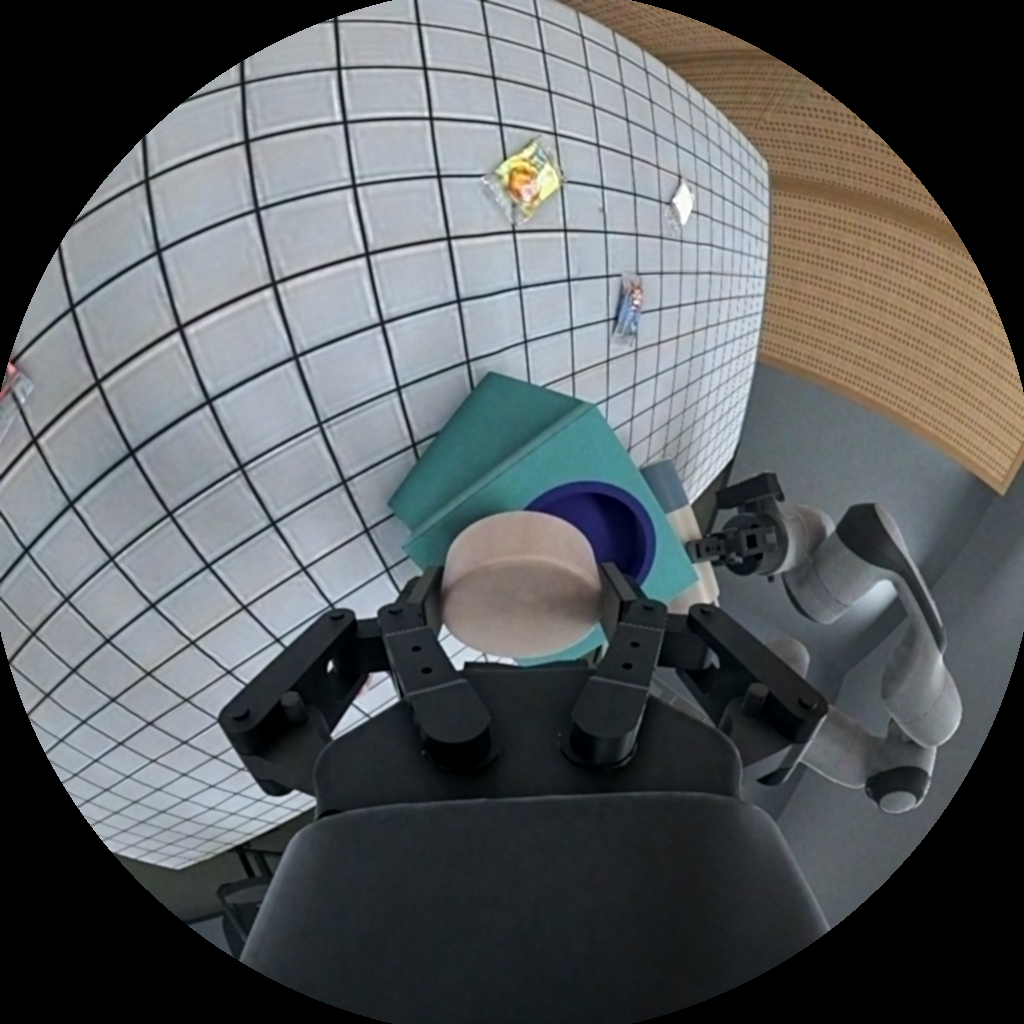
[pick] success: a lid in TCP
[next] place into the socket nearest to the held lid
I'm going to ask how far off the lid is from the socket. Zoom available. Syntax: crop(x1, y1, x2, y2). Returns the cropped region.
crop(300, 310, 720, 730)
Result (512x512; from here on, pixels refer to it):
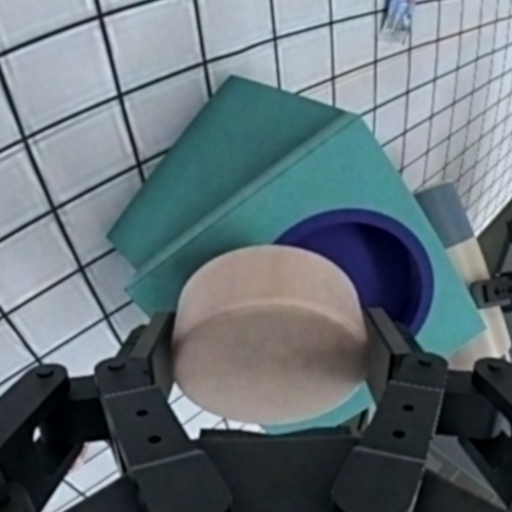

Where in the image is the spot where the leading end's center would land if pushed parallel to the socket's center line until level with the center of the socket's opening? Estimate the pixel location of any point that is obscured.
[267, 291]

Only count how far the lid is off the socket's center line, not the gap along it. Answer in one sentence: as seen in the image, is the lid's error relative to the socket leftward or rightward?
Its error is leftward.

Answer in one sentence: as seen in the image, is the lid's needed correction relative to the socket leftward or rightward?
Its needed correction is rightward.

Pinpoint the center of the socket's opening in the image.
[344, 300]

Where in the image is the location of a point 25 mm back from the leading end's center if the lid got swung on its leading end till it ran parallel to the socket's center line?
[271, 357]

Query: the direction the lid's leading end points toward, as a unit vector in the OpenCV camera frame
[-0.01, -0.59, 0.80]

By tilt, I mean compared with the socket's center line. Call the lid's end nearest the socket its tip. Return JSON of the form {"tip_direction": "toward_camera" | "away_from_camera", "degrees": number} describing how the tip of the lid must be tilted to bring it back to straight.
{"tip_direction": "away_from_camera", "degrees": 15.5}

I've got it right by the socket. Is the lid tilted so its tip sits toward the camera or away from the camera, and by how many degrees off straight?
Tip toward the camera, 15.5°

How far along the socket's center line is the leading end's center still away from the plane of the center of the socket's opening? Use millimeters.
21.0 mm

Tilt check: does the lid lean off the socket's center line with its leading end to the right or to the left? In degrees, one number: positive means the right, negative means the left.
4.2

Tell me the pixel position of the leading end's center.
[268, 317]

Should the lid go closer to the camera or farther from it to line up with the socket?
Farther
